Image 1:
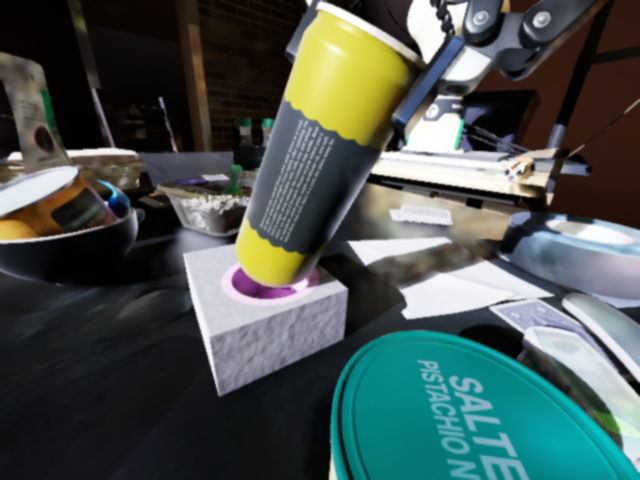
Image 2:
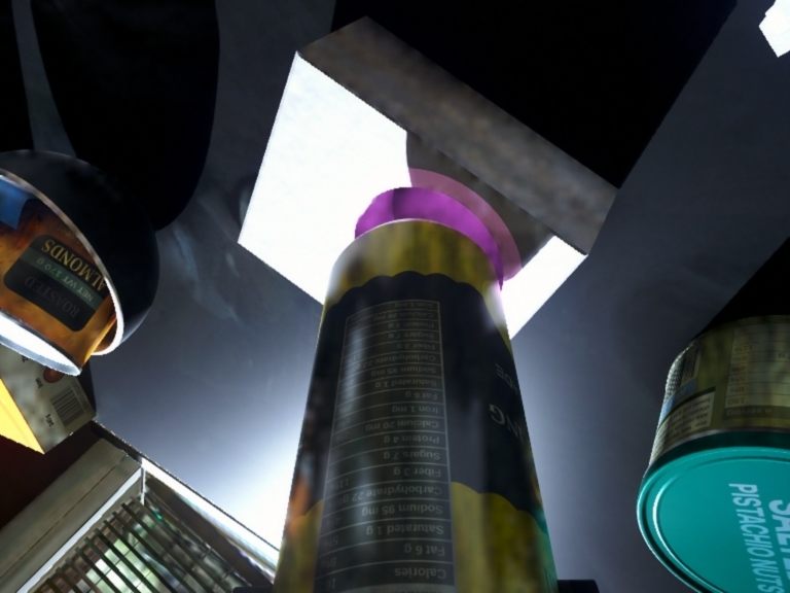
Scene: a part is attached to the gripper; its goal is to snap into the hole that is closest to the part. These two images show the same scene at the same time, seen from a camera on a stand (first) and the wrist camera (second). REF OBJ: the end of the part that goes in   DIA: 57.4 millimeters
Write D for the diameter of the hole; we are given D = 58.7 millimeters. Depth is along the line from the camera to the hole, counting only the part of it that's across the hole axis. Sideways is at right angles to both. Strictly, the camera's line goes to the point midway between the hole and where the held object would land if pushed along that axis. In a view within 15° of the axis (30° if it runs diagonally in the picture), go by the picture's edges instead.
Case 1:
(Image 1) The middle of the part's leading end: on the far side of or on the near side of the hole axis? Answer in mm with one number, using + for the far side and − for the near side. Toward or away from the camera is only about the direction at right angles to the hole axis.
-0.6

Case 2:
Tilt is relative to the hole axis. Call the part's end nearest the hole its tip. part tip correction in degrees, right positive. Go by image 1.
20

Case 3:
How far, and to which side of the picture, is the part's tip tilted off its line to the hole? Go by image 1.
20° to the left
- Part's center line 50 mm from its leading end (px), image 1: [296, 208]
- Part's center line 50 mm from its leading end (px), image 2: [413, 380]
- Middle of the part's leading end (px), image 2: [412, 280]
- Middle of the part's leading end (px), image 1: [271, 262]
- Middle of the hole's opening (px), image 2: [425, 261]
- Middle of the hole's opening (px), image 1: [271, 275]
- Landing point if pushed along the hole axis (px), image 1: [272, 276]
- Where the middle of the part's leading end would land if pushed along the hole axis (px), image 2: [427, 262]
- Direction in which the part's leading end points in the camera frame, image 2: [0.02, -0.59, 0.81]

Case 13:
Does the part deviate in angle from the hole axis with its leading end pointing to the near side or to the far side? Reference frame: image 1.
Far side

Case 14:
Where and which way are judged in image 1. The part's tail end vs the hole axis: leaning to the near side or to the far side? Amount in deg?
Near side, 17°
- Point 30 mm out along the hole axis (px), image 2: [387, 308]
